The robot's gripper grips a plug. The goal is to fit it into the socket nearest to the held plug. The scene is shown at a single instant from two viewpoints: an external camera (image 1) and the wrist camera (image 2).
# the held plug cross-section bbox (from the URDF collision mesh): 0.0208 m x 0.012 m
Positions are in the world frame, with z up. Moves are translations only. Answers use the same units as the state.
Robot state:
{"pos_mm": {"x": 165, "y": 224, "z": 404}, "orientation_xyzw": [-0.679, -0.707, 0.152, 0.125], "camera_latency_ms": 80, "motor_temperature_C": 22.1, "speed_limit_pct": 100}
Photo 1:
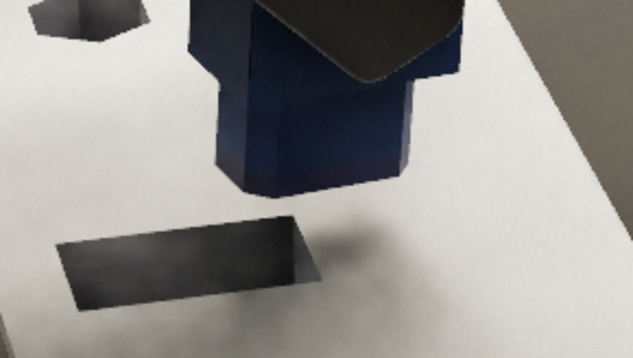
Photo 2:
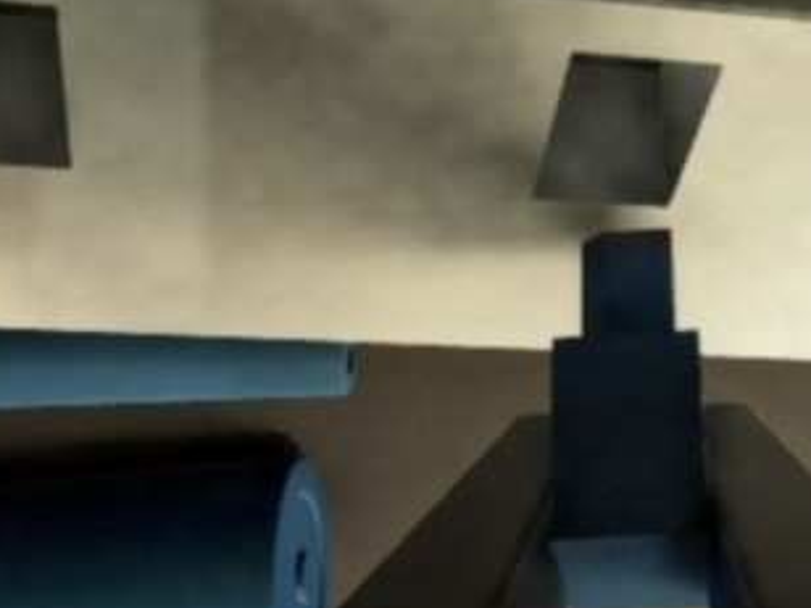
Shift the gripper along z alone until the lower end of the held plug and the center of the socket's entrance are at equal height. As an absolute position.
{"x": 165, "y": 224, "z": 398}
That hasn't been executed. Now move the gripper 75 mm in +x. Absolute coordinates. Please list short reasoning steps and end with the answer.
Now at {"x": 165, "y": 224, "z": 404}
Move by {"x": 75, "y": 0, "z": 0}
x: 165 + 75 = 240
y: 224 + 0 = 224
z: 404 + 0 = 404
Final answer: {"x": 240, "y": 224, "z": 404}
